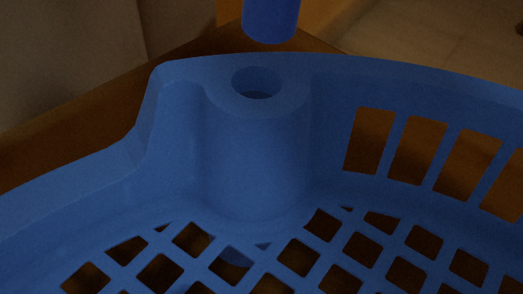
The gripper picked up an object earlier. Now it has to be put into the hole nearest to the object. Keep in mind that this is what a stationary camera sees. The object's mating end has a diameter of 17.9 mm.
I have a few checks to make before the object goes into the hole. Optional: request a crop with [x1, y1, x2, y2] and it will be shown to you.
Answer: [180, 0, 350, 170]
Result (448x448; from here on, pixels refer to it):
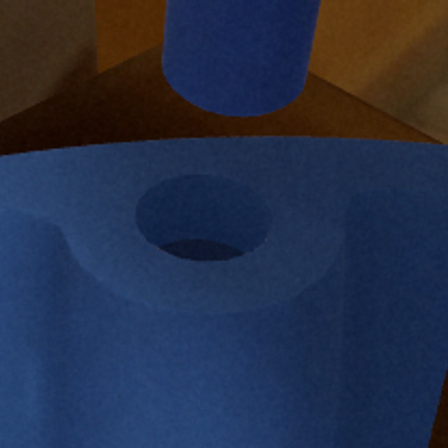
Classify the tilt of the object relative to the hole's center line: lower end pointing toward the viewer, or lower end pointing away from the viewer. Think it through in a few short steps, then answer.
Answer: Lower end at (233, 76)
10 mm back along its center line: (242, 5)
If it were straight, that would be at (239, 2)
The difference has a component of 2.4 px toward the viewer
At about 4.29 px/mm, that's 2.4 / 4.29 = 0.6 mm
Its back end leans asin(0.6 / 10) = 3° that way, so its lower end points away from the viewer
=> away
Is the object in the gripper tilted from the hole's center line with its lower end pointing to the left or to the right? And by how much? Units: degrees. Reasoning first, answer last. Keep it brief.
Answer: Lower end at (233, 76)
10 mm back along its center line: (242, 5)
If it were straight, that would be at (239, 2)
The difference has a component of 3.4 px to the right
At about 8.45 px/mm, that's 3.4 / 8.45 = 0.4 mm
Its back end leans asin(0.4 / 10) = 2° that way, so its lower end points to the left
=> 2° left
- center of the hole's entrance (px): (203, 215)
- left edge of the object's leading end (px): (161, 68)
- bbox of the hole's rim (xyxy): [136, 174, 271, 260]
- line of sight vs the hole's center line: 51°
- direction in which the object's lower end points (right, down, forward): [-0.10, 0.63, 0.77]
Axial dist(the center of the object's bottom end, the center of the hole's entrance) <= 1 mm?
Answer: no
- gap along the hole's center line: 21.3 mm
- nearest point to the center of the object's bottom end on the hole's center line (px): (212, 80)
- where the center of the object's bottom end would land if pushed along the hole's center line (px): (222, 211)
